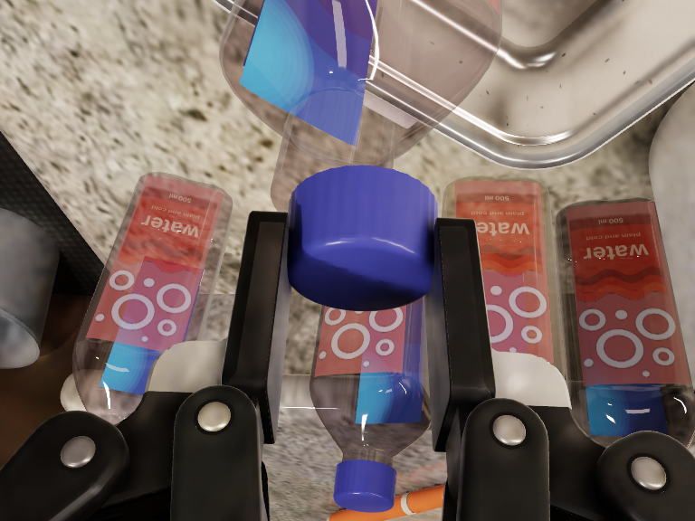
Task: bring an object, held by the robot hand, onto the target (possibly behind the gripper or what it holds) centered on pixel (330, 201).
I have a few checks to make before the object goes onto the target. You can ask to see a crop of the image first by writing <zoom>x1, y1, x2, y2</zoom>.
<zoom>240, 70, 550, 380</zoom>
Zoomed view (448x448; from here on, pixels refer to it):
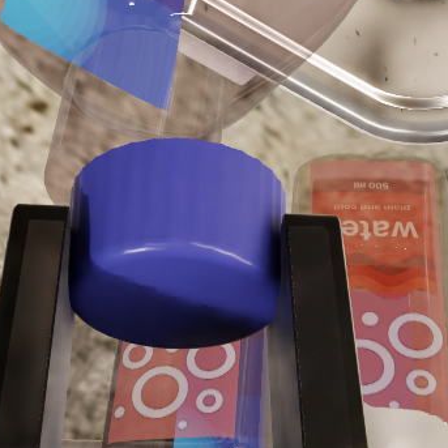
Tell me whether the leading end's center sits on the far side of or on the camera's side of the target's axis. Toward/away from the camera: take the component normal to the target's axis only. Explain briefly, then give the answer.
Leading end at [177, 203], target at [130, 190]
Gap along the axis ≈ 3.1 mm
Pushed straight on, it lands at [179, 187]
Its miss has a component of 10.7 px towards the camera
Scale that way ≈ 4.43 px/mm
Offset = 10.7 / 4.43 = 2.4 mm
So: camera's side
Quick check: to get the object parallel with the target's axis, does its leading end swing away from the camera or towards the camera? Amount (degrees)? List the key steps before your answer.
Leading end at [177, 203]
10 mm back along its center line: [175, 263]
If it were straight, that would be at [170, 258]
The difference has a component of 4.4 px away from the camera
At about 4.28 px/mm, that's 4.4 / 4.28 = 1.0 mm
Its back end leans asin(1.0 / 10) = 6° that way, so its leading end points towards the camera
So: away, 6°
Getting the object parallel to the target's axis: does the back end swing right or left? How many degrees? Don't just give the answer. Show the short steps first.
Leading end at [177, 203]
10 mm back along its center line: [175, 263]
If it were straight, that would be at [170, 258]
The difference has a component of 5.6 px right
At about 7.21 px/mm, that's 5.6 / 7.21 = 0.8 mm
Its back end leans asin(0.8 / 10) = 5° that way, so its leading end points left
So: left, 5°
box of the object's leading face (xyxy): [70, 137, 286, 257]
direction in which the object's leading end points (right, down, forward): [0.04, -0.87, 0.49]
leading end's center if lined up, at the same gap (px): [127, 206]
